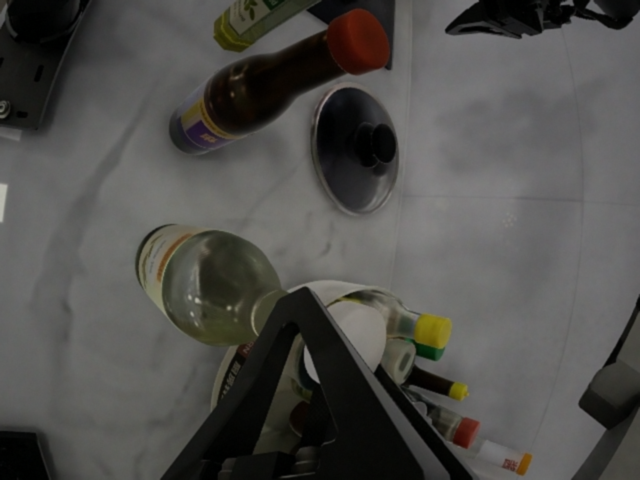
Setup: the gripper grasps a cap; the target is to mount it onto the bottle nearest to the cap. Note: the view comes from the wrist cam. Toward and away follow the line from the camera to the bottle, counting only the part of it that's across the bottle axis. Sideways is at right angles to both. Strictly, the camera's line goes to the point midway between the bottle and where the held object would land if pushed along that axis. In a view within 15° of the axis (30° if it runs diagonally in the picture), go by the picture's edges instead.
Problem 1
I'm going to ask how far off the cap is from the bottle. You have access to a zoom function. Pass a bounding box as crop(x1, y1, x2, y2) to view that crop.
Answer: crop(140, 200, 380, 440)
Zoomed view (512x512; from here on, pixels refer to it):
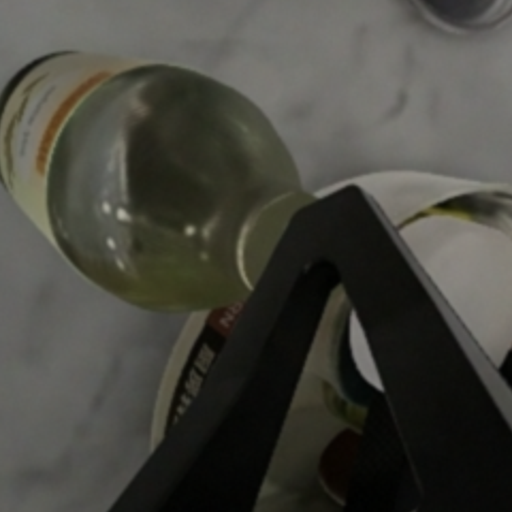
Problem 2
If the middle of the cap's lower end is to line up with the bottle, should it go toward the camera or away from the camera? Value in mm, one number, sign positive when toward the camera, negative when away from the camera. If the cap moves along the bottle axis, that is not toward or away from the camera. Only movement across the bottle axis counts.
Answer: -8.0
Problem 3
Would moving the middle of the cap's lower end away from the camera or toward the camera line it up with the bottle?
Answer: Away
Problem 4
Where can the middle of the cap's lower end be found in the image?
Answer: (417, 303)
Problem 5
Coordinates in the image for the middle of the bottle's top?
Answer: (314, 257)
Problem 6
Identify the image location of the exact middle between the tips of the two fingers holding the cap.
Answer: (389, 252)
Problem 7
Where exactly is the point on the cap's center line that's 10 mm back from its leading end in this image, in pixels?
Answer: (462, 322)
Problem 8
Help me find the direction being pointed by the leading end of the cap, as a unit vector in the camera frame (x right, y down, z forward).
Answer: [-0.68, -0.08, 0.73]
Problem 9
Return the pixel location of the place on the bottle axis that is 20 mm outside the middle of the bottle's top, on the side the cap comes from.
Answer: (377, 285)
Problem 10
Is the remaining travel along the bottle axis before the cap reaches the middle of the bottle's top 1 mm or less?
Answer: No
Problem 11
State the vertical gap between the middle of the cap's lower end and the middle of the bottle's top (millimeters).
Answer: 37.2 mm
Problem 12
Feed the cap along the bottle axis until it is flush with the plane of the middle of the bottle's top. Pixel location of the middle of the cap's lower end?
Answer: (287, 246)
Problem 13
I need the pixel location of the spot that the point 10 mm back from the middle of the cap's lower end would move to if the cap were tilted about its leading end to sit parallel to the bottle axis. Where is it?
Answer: (462, 321)
